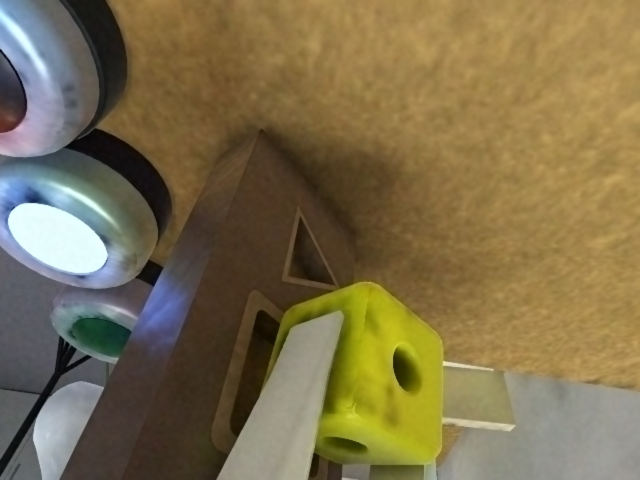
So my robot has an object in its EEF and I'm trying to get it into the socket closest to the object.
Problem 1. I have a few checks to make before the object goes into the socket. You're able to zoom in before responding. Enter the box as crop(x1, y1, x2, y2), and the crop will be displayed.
crop(170, 200, 450, 480)
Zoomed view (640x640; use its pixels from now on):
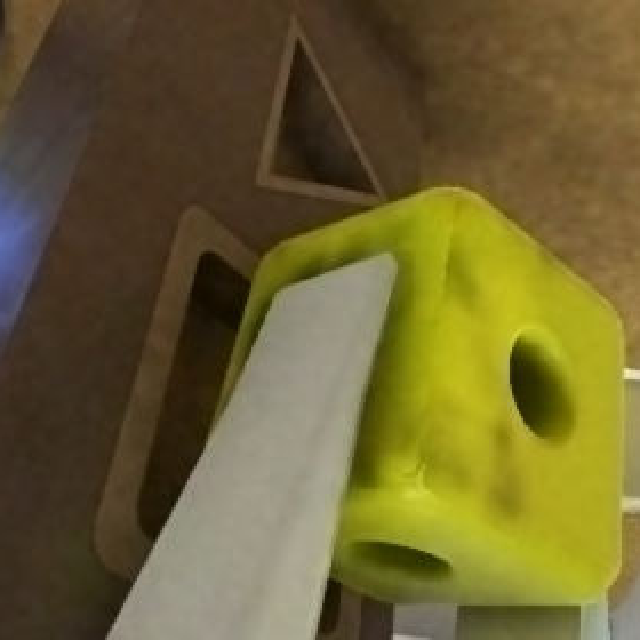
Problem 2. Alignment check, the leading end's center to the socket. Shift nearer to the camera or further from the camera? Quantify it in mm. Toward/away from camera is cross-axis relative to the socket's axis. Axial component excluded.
0 mm
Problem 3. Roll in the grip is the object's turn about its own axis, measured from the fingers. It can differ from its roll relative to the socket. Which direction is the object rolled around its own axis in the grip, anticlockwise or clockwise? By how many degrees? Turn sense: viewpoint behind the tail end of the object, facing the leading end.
Anticlockwise, 2 degrees
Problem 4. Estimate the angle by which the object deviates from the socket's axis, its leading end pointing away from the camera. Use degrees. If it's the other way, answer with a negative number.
11
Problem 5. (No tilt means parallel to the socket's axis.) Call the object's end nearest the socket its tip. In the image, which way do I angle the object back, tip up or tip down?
Tip down
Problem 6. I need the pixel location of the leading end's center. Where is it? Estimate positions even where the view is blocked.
[319, 422]
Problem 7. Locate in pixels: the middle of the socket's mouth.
[267, 436]
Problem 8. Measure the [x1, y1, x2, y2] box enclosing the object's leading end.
[179, 245, 423, 607]
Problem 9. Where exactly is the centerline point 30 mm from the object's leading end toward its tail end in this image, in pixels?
[508, 390]
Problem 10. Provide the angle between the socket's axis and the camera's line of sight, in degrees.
52 degrees
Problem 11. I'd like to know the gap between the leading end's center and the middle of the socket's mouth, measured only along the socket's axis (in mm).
8 mm
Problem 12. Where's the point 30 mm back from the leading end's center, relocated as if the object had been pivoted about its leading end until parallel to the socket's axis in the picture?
[528, 370]
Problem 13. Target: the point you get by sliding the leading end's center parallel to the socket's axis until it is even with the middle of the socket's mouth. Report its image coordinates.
[268, 435]
